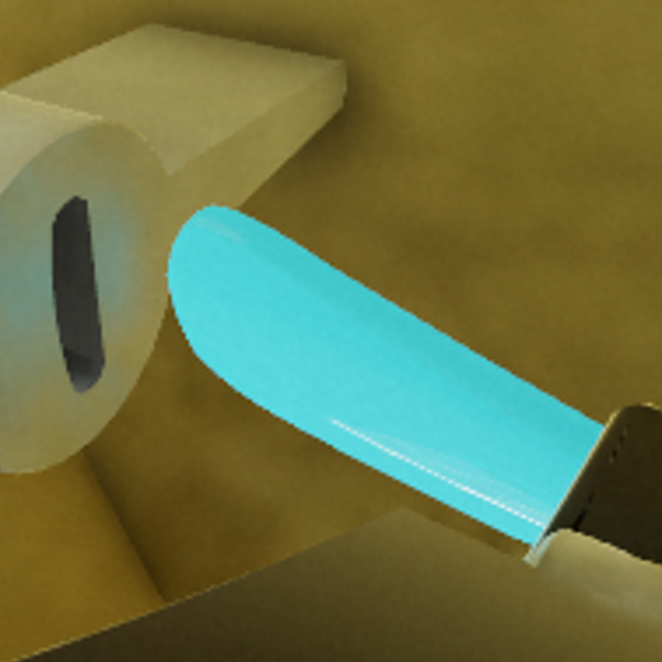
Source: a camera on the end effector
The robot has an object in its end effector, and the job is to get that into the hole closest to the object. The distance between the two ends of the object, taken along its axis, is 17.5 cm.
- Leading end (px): (179, 270)
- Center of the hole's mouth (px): (76, 303)
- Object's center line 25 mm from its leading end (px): (317, 353)
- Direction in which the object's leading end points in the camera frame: [-0.74, -0.32, 0.59]
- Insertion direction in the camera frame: [-0.90, -0.22, 0.39]
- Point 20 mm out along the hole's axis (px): (212, 352)
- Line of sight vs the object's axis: 50°
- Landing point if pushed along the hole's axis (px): (144, 259)
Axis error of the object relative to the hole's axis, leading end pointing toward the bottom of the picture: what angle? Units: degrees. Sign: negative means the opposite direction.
-11
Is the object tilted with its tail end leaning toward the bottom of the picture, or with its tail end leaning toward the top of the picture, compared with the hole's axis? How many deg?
11° down
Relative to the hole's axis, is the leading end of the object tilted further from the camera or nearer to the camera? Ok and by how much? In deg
12° further
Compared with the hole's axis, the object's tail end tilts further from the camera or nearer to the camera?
Nearer
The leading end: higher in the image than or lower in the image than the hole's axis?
Higher
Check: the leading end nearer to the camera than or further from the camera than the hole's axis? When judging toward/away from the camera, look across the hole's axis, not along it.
Further
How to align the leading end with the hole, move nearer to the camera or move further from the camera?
Nearer
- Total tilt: 16°
